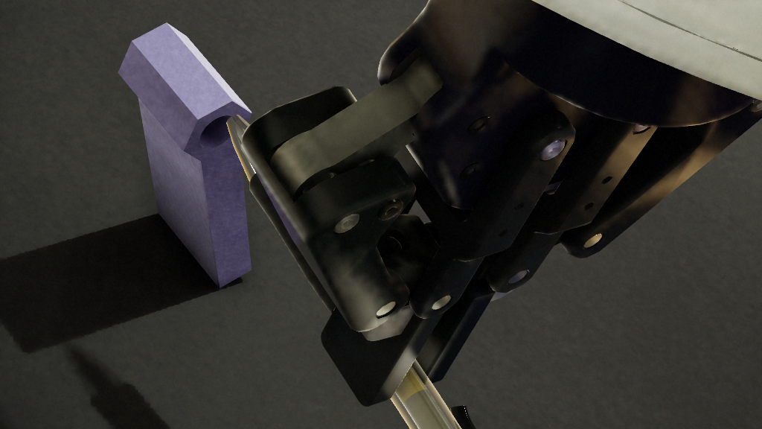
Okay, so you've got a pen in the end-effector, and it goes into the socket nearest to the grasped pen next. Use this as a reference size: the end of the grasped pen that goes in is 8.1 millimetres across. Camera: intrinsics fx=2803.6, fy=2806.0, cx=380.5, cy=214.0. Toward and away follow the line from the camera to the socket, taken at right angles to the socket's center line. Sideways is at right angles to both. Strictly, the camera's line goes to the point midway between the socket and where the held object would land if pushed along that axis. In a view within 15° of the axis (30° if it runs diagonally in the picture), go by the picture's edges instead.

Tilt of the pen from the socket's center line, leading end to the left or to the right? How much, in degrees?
Right, 6 degrees

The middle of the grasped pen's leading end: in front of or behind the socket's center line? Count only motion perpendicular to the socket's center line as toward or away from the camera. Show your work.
Leading end at (232, 119), socket at (217, 132)
Gap along the axis ≈ 1.1 mm
Pushed straight in, it lands at (230, 116)
Its miss has a component of 3.6 px toward the viewer
Scale that way ≈ 2.35 px/mm
Offset = 3.6 / 2.35 = 1.5 mm
Answer: In front

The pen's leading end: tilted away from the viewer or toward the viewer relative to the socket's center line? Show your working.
If it were straight, the pen would be seen about 56° from end-on
It's seen about 64° from end-on
Its rear end leans 64 - 56 = 8° away from the viewer, so its leading end points toward the viewer
Answer: Toward
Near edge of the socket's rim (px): (210, 122)
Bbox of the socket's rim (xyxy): [199, 115, 236, 148]
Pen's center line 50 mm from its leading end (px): (341, 284)
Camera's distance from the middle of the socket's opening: 66.5 cm
